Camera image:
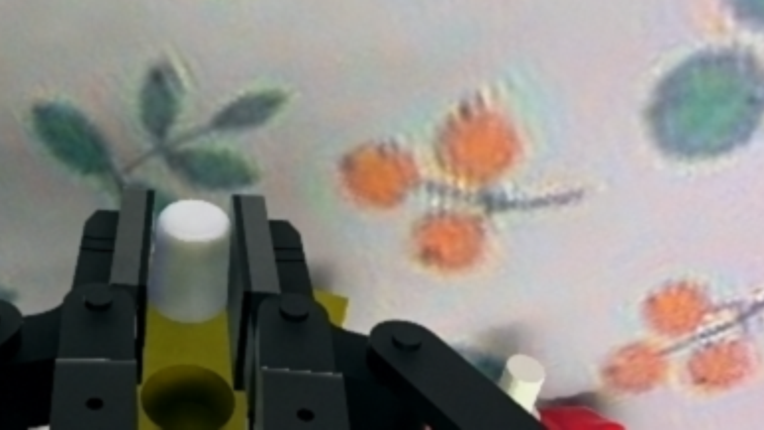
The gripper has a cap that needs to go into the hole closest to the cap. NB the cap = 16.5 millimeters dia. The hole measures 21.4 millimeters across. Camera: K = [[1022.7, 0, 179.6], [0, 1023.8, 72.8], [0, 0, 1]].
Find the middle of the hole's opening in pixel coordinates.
(187, 398)

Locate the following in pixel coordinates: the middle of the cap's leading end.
(188, 295)

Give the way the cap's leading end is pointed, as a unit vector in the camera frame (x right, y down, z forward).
[-0.05, 0.87, 0.50]

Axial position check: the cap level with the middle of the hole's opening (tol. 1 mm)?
no

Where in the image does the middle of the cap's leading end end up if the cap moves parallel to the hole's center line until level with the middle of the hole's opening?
(177, 411)

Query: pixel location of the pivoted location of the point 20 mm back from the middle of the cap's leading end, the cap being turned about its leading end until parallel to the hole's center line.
(196, 216)

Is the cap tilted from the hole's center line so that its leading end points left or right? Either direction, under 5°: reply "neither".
neither

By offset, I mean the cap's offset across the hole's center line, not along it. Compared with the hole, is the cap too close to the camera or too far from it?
Too close

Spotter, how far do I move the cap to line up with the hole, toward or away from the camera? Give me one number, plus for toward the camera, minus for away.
-4 mm
